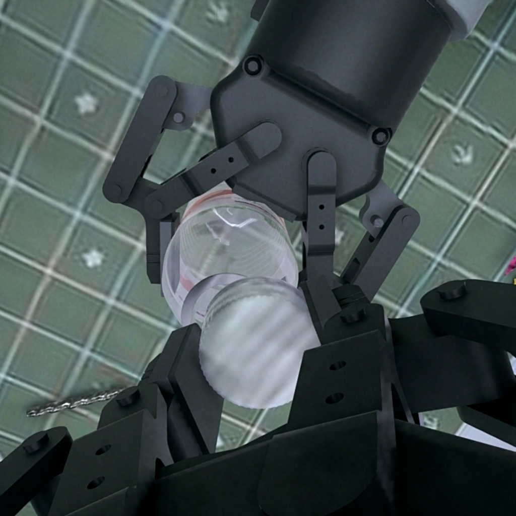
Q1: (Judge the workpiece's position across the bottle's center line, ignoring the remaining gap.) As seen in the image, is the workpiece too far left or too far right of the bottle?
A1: Too far right

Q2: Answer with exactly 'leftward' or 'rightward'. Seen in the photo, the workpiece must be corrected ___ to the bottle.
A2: leftward

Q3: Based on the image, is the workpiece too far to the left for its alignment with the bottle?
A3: No

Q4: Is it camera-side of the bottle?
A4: Yes.

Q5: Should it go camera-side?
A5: No.

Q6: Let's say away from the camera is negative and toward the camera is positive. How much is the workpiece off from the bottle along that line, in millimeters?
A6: +14.9 mm
